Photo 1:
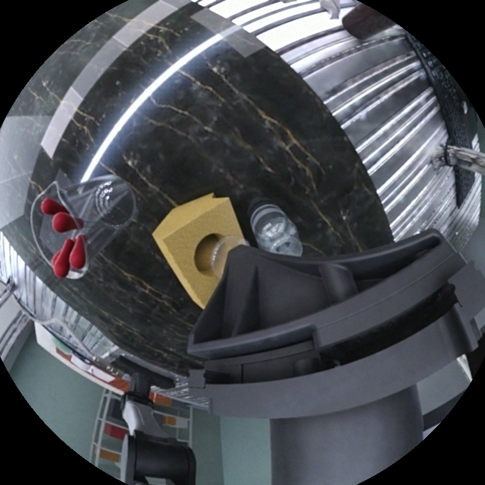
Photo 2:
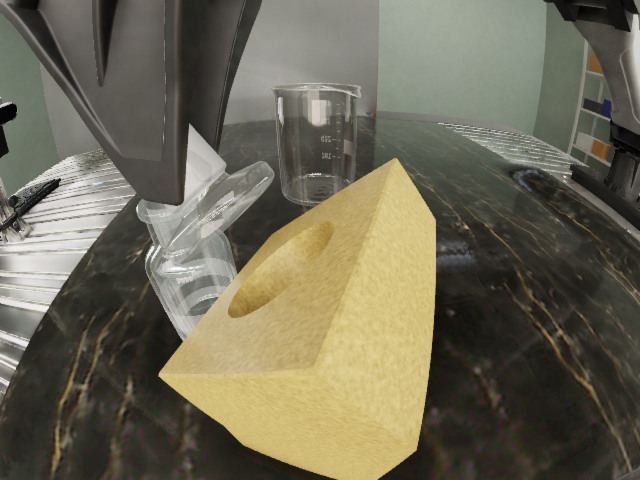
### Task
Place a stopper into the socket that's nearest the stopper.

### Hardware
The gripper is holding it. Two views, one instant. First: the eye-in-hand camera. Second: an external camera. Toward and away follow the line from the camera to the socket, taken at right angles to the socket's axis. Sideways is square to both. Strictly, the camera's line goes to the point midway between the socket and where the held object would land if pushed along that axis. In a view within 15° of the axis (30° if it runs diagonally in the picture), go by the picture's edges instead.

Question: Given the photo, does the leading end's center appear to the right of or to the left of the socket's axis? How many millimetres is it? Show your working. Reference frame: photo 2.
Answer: Leading end at (225, 219), socket at (278, 266)
Gap along the axis ≈ 19.9 mm
Pushed straight in, it lands at (270, 270)
Its miss has a component of 8.7 px to the left
Scale that way ≈ 3.43 px/mm
Offset = 8.7 / 3.43 = 2.5 mm
So: 2.5 mm left
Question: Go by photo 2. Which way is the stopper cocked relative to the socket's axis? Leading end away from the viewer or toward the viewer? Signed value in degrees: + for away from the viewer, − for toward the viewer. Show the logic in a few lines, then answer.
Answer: If it were straight, the stopper would be seen about 90° from end-on
It's seen about 84° from end-on
Its back end leans 90 - 84 = 6° toward the viewer, so its leading end points away from the viewer
So: 6
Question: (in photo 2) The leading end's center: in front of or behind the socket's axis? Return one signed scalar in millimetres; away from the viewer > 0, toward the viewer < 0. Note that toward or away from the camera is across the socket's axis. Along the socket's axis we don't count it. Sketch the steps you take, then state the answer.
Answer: Photo 2: leading end at (225, 219), socket at (278, 266)
Photo 1: leading end at (230, 257), socket at (214, 255)
Let g be the gap along the axis, d the offset away from photo 2's camera, and s the offset to the right in photo 2
s ≈ -2.5 mm
In photo 2 it looks 19.9 mm out along the axis: 0.97 g + 0.24 d = 19.9
In photo 1 it looks 13.1 mm out along the axis: 0.59 g + 0.8 d + 0.15 s = 13.1
Solving: g = 20.0 mm, d = 2.1 mm
So: 2.1
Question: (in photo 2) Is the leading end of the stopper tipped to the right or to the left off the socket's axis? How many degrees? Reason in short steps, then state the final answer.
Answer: Leading end at (225, 219)
10 mm back along its center line: (202, 192)
If it were straight, that would be at (203, 192)
The difference has a component of 1.0 px to the left
At about 3.56 px/mm, that's 1.0 / 3.56 = 0.3 mm
Its back end leans asin(0.3 / 10) = 2° that way, so its leading end points to the right
So: 2° right
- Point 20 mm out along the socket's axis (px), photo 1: (227, 260)
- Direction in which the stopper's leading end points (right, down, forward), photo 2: [0.59, 0.72, 0.37]
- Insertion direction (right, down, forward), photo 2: [0.61, 0.75, 0.26]
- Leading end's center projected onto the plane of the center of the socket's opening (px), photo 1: (216, 252)
